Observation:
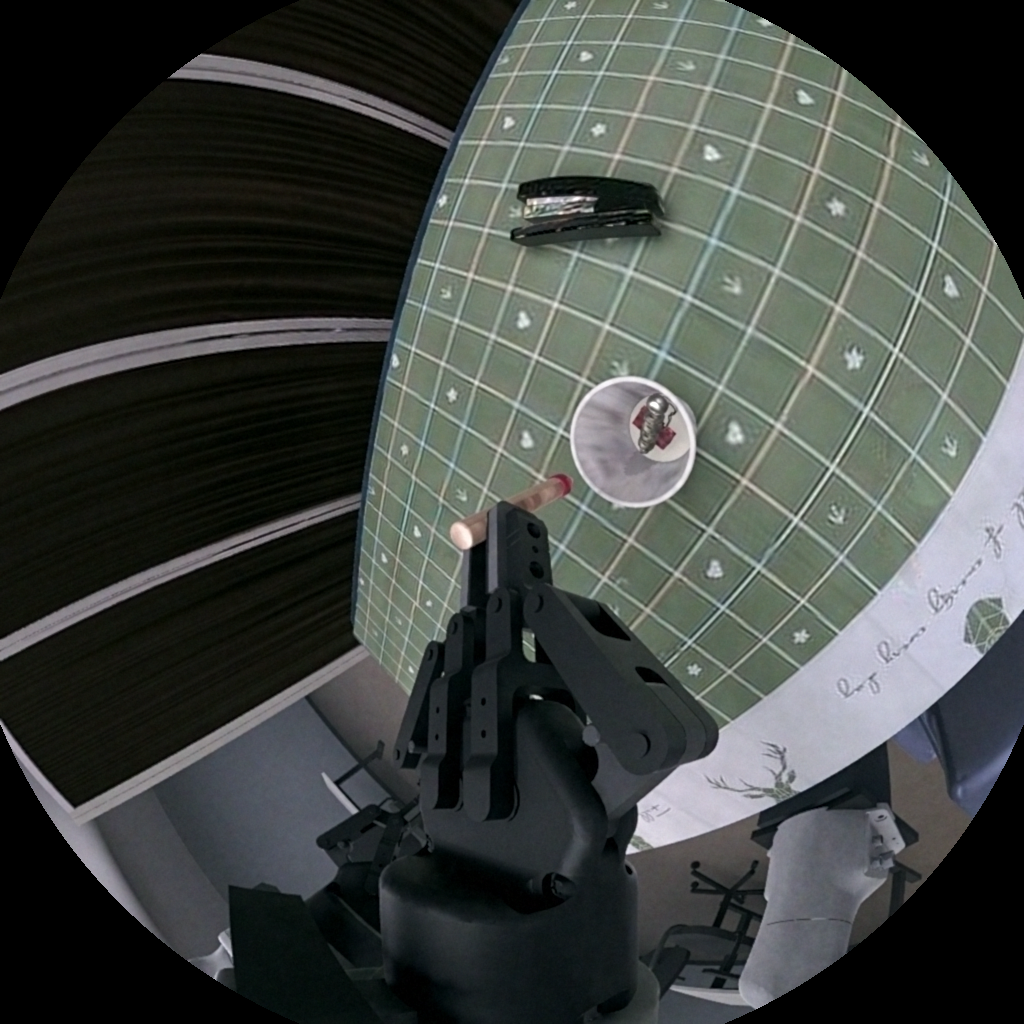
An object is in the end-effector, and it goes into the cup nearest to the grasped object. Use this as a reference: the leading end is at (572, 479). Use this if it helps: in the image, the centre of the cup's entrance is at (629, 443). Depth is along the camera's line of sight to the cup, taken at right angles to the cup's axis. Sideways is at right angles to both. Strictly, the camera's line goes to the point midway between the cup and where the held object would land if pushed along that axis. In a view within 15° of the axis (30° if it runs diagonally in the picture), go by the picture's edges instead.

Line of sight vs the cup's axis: 20 deg
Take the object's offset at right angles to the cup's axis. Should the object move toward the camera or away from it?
toward
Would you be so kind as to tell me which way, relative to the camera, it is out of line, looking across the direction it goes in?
Away from the camera
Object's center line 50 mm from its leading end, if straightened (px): (522, 505)
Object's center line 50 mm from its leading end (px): (522, 504)
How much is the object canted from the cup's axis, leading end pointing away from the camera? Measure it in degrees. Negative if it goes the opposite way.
1
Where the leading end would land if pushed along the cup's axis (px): (585, 472)
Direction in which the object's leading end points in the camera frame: [0.57, -0.29, 0.77]
